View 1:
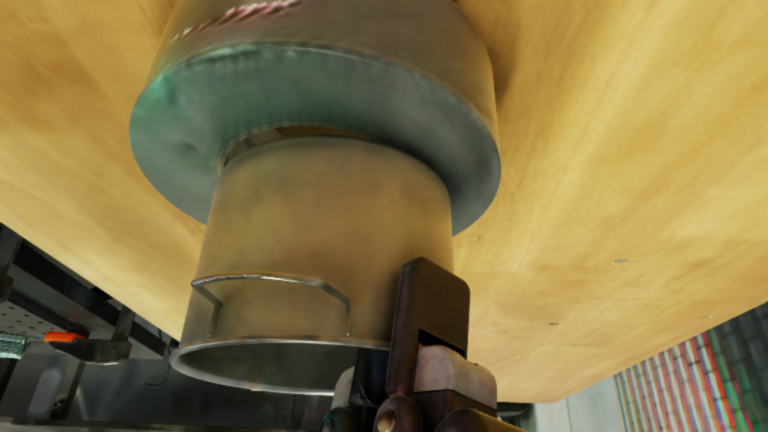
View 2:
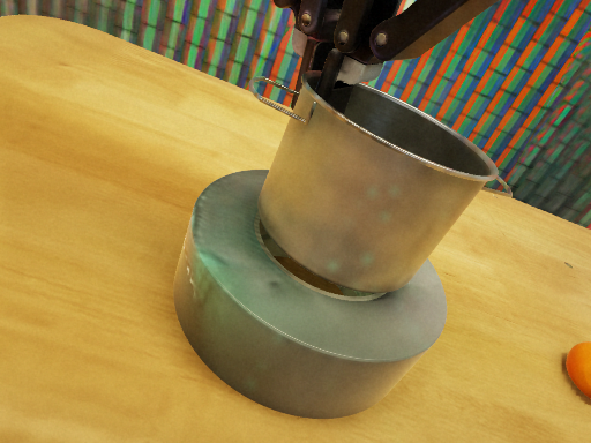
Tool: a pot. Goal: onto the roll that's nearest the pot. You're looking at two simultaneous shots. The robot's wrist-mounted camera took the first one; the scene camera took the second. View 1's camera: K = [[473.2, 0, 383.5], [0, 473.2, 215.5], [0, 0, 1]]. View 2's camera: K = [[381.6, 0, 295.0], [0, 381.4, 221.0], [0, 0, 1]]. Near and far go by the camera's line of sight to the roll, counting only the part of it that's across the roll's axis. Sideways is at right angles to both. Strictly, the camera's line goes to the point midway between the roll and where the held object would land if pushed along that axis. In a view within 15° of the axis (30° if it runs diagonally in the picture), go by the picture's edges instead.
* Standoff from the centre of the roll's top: 3 mm
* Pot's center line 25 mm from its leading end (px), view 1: (331, 256)
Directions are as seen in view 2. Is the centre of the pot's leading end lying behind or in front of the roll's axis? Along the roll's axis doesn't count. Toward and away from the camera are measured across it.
Behind
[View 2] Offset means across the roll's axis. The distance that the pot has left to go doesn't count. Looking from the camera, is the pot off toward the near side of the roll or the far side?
Far side
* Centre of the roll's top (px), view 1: (320, 187)
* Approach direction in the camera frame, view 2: [-0.36, 0.77, 0.53]
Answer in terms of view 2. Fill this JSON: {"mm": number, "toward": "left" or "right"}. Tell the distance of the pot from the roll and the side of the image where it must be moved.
{"mm": 2, "toward": "left"}
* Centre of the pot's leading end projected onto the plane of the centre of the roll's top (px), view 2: (332, 237)
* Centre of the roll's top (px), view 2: (326, 242)
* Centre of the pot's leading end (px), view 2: (335, 233)
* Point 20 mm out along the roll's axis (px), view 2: (342, 212)
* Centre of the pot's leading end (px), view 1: (335, 199)
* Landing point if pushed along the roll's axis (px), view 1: (336, 192)
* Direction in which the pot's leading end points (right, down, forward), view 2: [-0.38, 0.78, 0.50]
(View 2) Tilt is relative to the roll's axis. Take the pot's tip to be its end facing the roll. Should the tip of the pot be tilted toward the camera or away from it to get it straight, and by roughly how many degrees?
Away from the camera, 2°
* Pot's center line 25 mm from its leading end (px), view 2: (356, 195)
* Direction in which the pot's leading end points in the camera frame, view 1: [0.02, -0.88, 0.47]
